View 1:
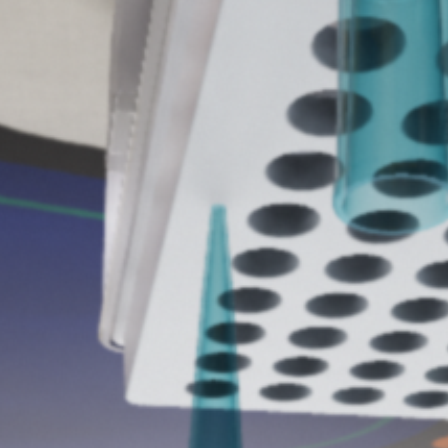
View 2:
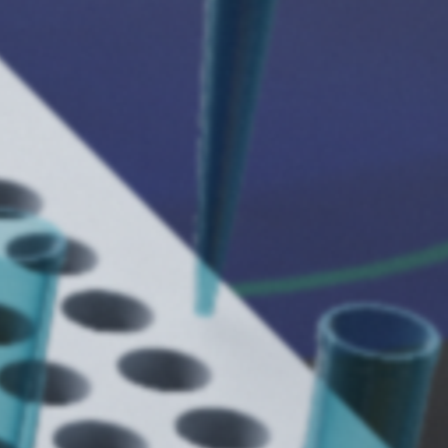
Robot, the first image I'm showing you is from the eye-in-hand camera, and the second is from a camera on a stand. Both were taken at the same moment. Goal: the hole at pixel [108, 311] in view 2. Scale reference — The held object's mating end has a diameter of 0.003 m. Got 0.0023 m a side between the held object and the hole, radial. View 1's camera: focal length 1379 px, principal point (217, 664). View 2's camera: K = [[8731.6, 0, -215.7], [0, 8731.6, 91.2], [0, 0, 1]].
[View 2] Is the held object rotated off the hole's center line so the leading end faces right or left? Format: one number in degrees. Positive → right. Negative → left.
1
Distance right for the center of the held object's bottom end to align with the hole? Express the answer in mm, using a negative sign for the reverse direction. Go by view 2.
-7.6
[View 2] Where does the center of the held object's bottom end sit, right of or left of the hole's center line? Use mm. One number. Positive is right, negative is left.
7.6
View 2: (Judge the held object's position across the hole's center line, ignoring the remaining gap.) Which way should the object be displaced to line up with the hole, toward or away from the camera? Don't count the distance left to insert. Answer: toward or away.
toward
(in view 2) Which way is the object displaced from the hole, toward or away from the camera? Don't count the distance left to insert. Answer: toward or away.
away
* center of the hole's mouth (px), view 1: (284, 221)
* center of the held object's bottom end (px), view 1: (218, 207)
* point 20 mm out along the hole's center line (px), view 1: (285, 406)
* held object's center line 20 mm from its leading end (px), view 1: (216, 399)
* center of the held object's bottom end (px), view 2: (203, 314)
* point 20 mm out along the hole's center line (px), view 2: (138, 84)
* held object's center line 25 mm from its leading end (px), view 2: (238, 25)
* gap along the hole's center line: 0.2 mm
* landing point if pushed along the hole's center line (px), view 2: (203, 316)
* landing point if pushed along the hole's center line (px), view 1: (218, 205)
